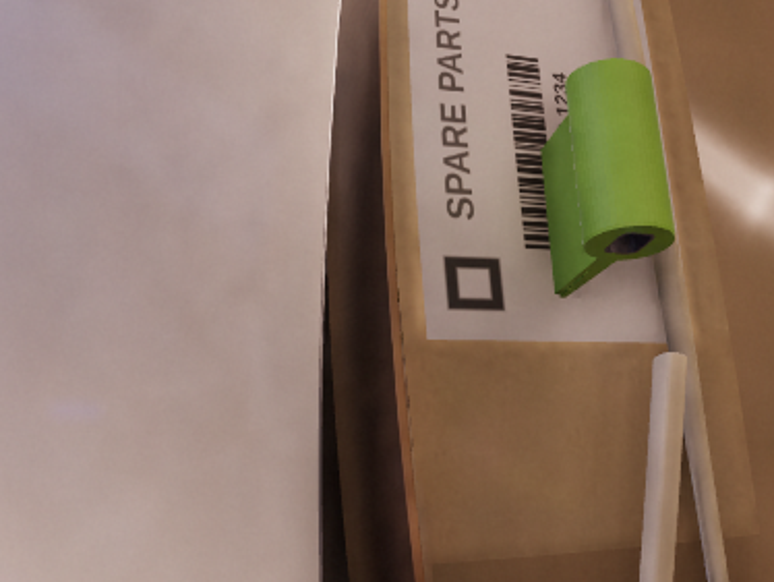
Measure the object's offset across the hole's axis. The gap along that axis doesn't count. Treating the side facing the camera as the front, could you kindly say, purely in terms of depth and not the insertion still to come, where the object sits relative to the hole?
Behind it
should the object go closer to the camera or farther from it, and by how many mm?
closer to the camera, 2.9 mm
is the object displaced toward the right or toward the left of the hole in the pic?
toward the right
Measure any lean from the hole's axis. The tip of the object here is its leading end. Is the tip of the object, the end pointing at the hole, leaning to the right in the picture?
Yes
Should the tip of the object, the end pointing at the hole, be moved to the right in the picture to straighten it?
No
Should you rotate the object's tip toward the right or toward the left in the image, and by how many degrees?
Toward the left, 10°
